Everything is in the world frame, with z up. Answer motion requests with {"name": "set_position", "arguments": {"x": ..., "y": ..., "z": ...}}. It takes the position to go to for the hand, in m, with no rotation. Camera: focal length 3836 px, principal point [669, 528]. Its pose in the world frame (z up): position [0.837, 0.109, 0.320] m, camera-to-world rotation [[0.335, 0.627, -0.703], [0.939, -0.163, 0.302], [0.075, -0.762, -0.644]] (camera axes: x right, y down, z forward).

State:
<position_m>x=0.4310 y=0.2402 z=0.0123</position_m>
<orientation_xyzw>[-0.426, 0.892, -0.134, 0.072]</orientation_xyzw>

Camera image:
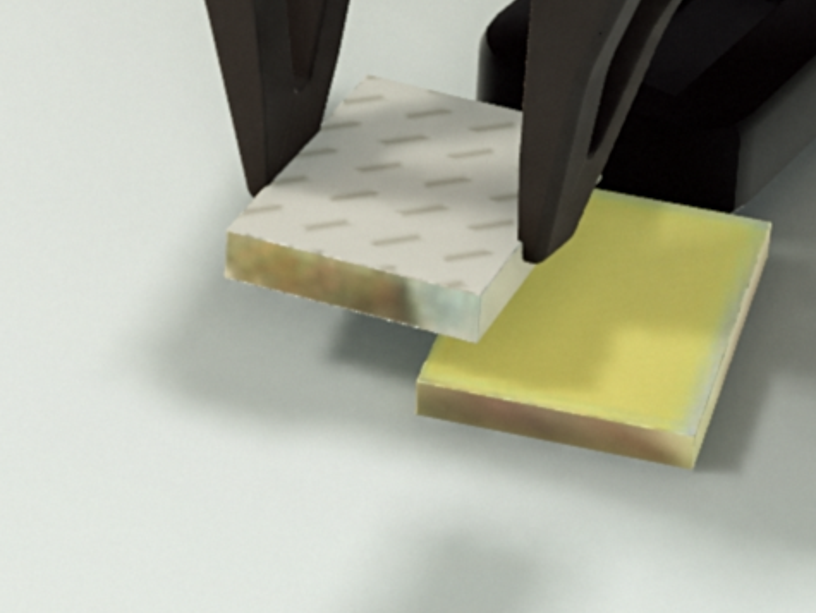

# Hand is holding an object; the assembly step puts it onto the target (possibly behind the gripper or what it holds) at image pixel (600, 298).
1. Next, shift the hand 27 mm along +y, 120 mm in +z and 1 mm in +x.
{"name": "set_position", "arguments": {"x": 0.4320, "y": 0.2672, "z": 0.1323}}
